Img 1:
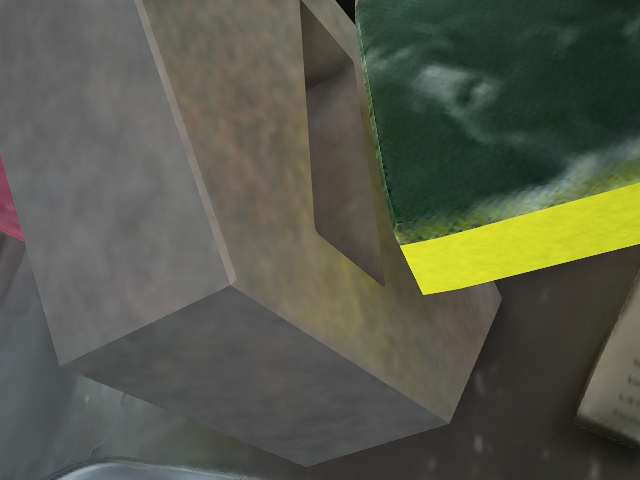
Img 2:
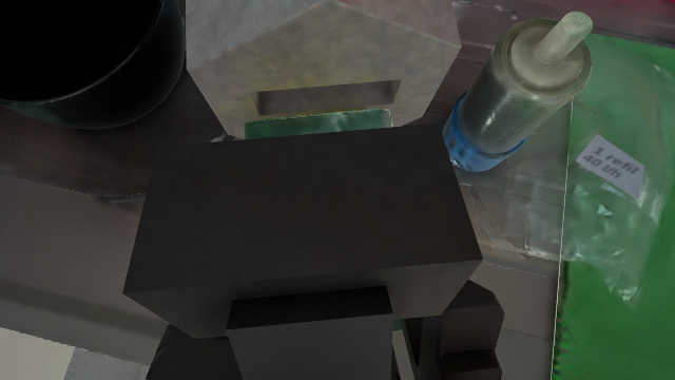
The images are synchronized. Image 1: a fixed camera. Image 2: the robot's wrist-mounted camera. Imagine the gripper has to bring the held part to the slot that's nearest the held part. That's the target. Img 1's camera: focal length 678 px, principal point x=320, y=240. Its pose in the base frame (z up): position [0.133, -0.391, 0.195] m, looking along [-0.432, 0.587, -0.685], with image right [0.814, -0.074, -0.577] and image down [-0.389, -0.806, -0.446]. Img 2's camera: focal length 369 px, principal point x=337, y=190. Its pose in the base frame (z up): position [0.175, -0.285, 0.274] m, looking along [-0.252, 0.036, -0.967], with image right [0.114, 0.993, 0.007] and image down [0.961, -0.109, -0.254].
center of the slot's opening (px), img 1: x=338, y=129
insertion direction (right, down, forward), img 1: [-0.81, 0.39, 0.43]
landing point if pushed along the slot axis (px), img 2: x=315, y=101
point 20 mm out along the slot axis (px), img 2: x=331, y=133
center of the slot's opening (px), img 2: x=327, y=98
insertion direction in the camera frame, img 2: [-0.11, -0.96, 0.25]
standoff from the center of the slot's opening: 9.8 mm
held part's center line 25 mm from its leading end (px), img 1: x=492, y=99
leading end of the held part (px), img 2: x=317, y=118
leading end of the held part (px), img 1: x=381, y=134

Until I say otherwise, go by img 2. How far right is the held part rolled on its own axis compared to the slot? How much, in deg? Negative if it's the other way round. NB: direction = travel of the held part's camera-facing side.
0.8
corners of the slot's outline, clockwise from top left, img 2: x=250, y=92, x=401, y=79, x=392, y=103, x=259, y=115

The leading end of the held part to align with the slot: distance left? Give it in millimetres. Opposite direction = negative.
-6.4

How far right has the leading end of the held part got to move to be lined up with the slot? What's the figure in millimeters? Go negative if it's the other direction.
6.4

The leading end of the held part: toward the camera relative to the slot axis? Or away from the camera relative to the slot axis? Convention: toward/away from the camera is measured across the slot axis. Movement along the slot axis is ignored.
away

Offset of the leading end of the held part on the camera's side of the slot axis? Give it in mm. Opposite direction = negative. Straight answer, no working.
-1.8
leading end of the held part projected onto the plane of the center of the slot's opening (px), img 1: x=345, y=153

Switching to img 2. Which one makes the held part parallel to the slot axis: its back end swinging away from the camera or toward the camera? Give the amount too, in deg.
toward, 14.5°

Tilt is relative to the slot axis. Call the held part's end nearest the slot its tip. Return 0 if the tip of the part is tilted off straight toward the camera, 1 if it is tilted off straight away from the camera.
0
